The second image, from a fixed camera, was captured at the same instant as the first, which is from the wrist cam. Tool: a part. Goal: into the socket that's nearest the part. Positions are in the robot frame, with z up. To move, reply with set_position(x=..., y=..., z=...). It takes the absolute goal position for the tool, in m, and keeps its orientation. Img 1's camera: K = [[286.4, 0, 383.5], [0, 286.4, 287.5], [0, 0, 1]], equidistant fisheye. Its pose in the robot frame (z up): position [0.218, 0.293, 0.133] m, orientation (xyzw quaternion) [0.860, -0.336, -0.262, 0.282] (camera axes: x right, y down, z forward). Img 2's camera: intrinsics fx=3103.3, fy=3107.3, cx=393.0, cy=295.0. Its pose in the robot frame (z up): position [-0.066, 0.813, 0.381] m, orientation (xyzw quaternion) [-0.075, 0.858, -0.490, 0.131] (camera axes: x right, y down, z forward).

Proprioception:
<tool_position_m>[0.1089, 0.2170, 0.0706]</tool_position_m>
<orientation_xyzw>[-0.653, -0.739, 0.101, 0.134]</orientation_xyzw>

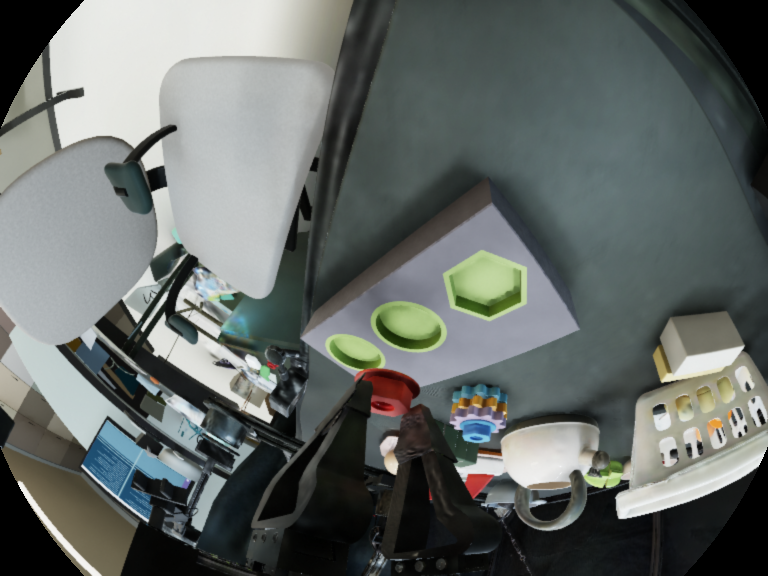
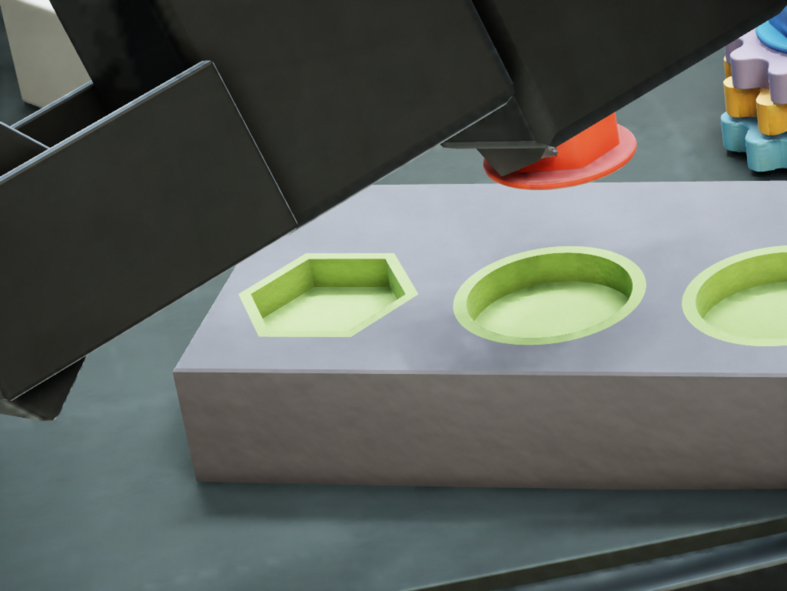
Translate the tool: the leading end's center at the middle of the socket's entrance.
set_position(x=0.1156, y=0.2187, z=0.0365)
